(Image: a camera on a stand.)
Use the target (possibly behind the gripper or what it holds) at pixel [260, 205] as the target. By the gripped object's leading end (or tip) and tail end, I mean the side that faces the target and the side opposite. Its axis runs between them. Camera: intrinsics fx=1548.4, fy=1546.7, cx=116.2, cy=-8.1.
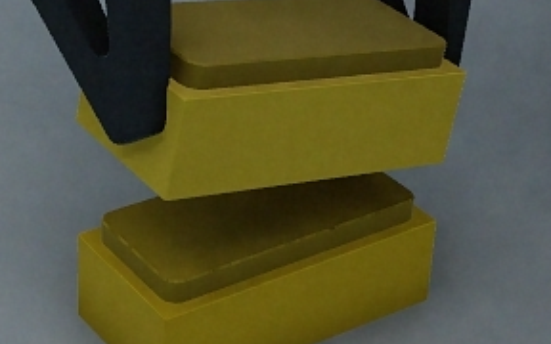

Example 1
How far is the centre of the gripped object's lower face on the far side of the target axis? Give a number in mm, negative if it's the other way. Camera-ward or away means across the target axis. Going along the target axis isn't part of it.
-3.7
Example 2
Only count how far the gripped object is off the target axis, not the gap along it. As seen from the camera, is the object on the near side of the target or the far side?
near
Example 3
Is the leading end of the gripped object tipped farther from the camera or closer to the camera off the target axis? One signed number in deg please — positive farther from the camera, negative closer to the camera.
-6
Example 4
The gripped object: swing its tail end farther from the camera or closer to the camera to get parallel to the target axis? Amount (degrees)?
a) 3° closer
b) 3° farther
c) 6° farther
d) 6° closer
d
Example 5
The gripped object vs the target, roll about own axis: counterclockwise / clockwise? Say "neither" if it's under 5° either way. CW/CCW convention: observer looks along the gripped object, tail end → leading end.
neither
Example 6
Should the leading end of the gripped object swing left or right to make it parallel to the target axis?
right
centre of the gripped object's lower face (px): (262, 142)
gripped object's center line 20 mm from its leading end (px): (282, 44)
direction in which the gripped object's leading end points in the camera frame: [-0.16, 0.93, 0.34]
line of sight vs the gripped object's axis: 66°
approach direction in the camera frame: [-0.01, 0.91, 0.42]
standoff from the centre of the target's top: 16.3 mm
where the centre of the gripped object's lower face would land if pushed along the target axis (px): (257, 216)
